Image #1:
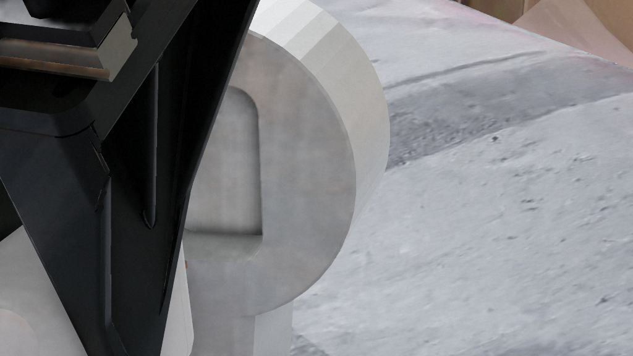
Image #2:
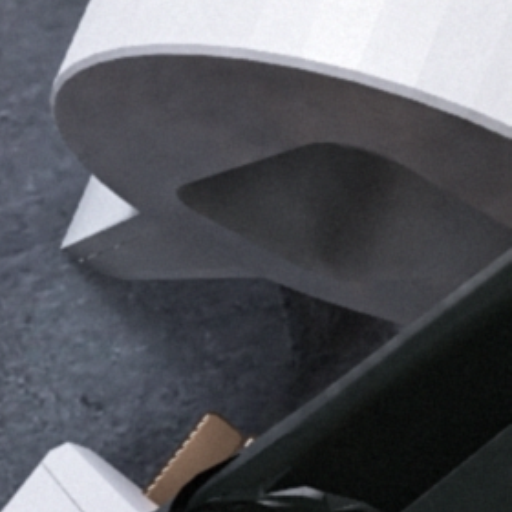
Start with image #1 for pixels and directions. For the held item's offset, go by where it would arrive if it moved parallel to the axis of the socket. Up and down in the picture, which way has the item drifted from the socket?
Down
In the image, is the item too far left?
No
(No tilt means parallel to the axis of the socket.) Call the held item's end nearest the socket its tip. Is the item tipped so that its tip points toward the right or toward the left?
Its tip points toward the right.
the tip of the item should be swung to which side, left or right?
left
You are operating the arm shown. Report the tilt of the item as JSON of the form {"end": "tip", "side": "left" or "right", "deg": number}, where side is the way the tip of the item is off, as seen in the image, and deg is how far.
{"end": "tip", "side": "right", "deg": 14}
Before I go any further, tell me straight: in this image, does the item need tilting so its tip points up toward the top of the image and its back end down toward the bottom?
No
